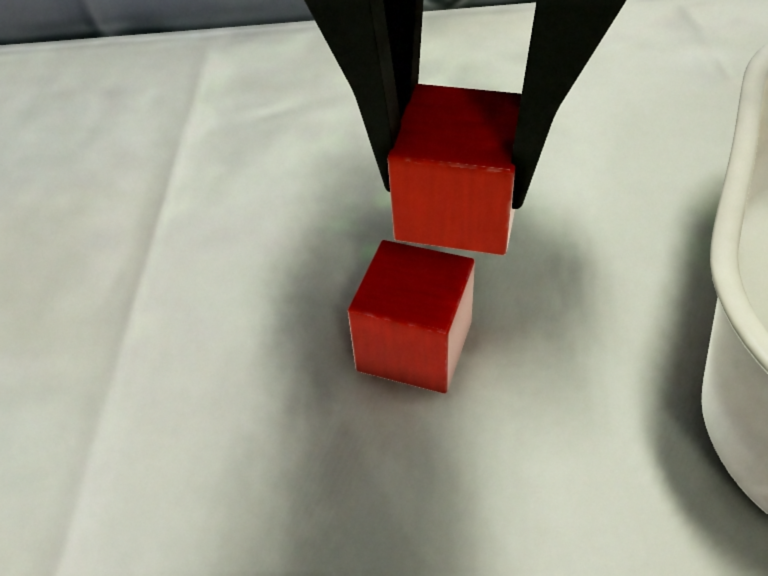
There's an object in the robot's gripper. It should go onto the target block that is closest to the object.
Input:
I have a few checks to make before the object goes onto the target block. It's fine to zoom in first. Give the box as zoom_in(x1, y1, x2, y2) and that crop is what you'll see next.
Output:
zoom_in(310, 100, 620, 410)
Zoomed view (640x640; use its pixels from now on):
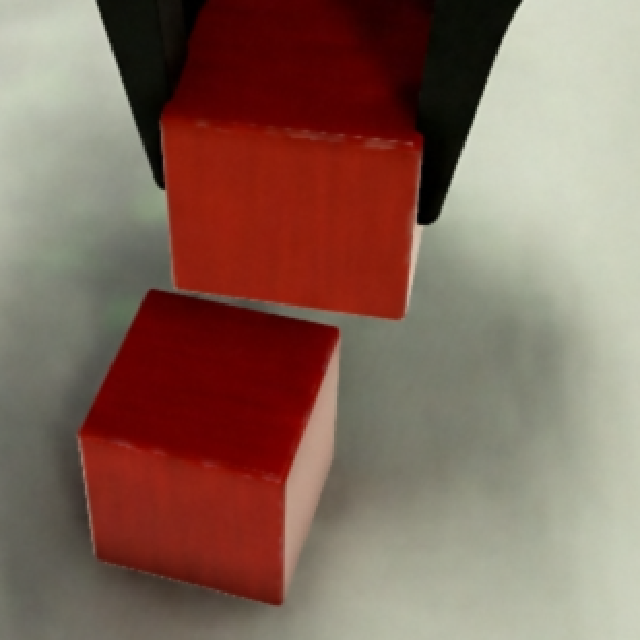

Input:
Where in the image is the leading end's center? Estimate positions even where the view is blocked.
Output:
[307, 226]

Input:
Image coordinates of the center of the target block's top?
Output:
[211, 377]

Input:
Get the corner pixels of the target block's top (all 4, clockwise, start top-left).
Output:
[147, 283], [343, 323], [284, 482], [73, 433]

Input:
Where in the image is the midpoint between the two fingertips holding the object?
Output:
[301, 188]

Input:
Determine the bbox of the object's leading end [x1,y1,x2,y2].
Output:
[171, 138, 435, 325]

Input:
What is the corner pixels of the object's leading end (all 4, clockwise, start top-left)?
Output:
[221, 138], [435, 163], [404, 325], [171, 293]

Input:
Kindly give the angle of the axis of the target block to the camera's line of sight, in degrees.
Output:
42

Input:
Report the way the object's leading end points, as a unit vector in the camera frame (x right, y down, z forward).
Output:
[0.07, 0.63, 0.77]

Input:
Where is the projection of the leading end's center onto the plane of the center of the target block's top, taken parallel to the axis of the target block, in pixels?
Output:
[304, 329]

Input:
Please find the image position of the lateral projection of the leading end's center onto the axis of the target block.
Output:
[208, 275]

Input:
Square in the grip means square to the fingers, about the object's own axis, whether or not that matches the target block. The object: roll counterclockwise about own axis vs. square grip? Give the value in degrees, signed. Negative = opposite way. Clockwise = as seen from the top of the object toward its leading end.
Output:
+1

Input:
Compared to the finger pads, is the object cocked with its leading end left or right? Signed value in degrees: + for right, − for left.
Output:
0

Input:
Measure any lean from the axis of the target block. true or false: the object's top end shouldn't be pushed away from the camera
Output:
false

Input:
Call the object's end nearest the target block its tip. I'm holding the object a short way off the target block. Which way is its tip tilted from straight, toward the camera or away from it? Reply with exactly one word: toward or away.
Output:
away

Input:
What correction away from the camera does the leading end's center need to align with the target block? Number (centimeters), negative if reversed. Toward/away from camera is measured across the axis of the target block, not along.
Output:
-0.96

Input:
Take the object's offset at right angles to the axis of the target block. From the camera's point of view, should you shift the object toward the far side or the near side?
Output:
The near side

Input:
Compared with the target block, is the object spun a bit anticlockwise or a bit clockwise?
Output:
anticlockwise

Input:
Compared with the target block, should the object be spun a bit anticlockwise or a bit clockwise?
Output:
clockwise

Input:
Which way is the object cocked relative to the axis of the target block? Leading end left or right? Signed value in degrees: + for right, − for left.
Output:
+1

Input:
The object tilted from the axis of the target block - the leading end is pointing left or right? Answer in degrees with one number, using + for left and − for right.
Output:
-1

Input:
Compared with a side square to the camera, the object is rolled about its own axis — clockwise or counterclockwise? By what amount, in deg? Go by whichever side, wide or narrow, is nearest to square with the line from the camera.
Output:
10° clockwise

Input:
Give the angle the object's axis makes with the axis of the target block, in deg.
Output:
3

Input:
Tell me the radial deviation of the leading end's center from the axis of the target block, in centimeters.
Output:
1.67
